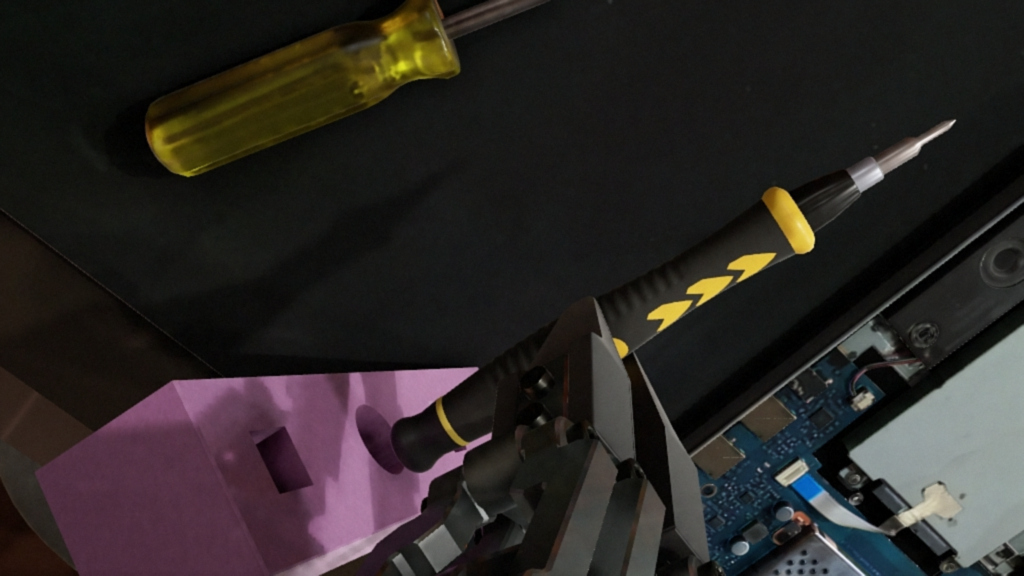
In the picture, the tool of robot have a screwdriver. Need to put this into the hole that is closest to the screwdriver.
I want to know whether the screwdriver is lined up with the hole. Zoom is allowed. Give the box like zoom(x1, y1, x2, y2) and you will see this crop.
zoom(360, 380, 550, 570)
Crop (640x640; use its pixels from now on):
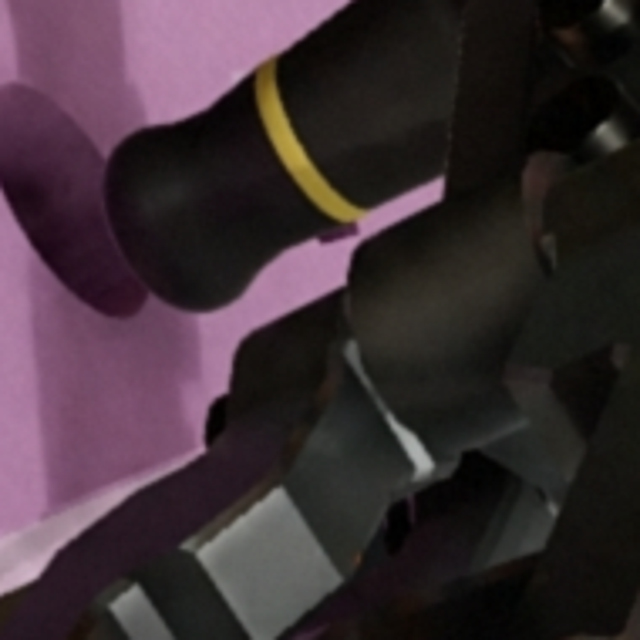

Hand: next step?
Move the screwdriver 5.0 mm up in the image and 4.5 mm away from the camera. Then slide it straight in.
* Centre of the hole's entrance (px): (68, 199)
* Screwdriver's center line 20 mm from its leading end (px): (390, 93)
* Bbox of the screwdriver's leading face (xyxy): [86, 159, 198, 324]
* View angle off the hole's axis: 67°

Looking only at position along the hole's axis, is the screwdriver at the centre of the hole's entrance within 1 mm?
No
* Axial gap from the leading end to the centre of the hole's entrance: 5.0 mm
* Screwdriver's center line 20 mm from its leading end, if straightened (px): (390, 91)
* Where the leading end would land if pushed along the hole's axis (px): (83, 277)
